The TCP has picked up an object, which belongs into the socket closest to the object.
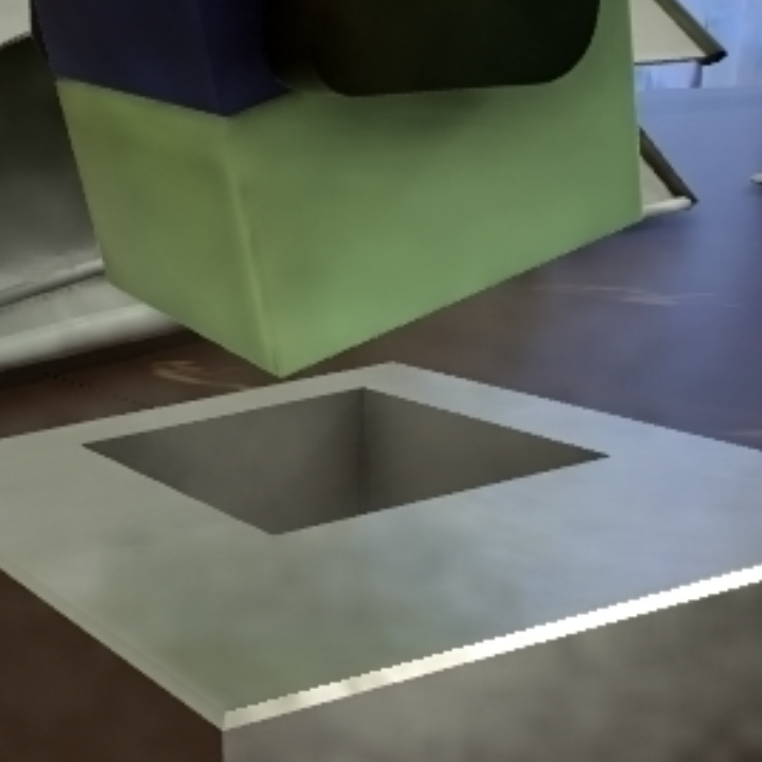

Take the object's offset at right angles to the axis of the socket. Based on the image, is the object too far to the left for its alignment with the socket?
No

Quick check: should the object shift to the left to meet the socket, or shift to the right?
It should shift to the left.

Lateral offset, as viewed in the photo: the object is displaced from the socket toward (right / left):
Right

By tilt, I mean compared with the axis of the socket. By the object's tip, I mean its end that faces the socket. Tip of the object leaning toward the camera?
No

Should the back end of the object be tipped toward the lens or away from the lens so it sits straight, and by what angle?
Away from the lens, 12°

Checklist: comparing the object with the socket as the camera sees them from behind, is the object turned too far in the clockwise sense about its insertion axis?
Yes

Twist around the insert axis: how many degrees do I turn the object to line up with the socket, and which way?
5°, counterclockwise

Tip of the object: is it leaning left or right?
Right.

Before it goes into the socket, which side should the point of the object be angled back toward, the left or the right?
It should be angled back toward the left.

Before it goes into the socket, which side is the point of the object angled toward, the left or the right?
It's angled toward the right.
